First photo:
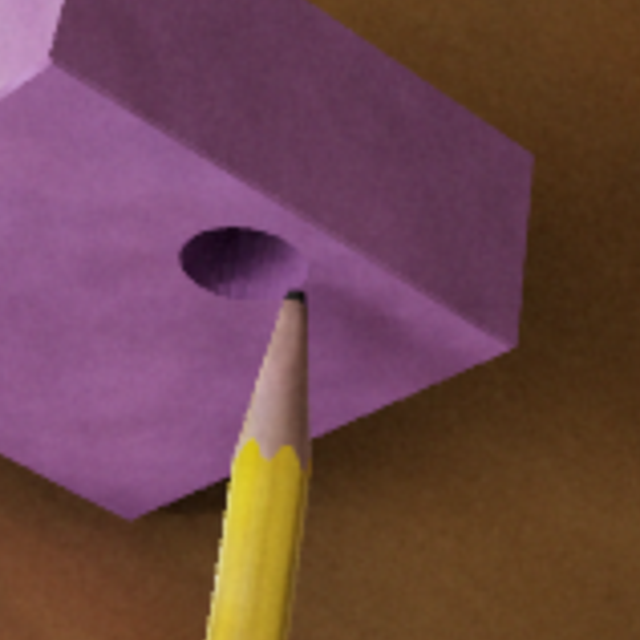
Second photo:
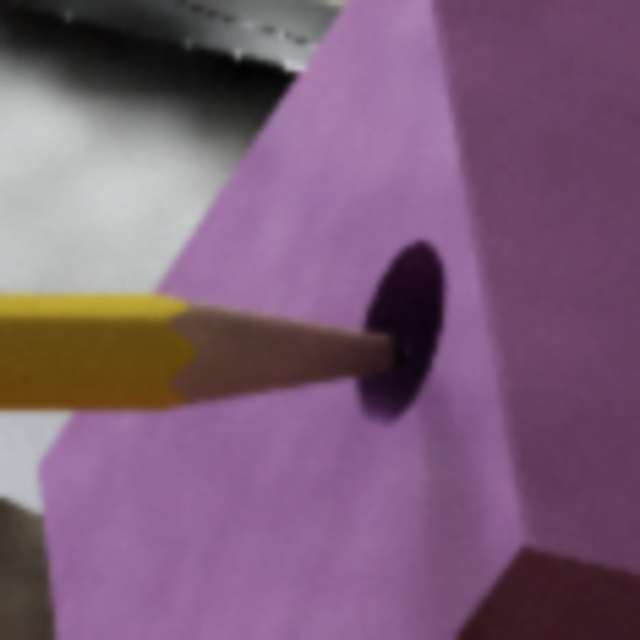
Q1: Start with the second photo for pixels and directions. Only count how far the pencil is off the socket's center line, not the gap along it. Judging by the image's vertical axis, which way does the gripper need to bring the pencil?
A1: Up
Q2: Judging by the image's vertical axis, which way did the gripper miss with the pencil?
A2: Down
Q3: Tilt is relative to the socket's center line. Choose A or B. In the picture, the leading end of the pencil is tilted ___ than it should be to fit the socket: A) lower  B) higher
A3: B
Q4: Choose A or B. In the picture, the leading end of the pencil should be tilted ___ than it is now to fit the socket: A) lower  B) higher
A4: A
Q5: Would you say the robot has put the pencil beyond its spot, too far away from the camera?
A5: No
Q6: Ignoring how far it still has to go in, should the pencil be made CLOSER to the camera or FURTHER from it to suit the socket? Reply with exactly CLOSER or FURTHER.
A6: FURTHER
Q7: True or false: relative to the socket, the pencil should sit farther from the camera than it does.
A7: True
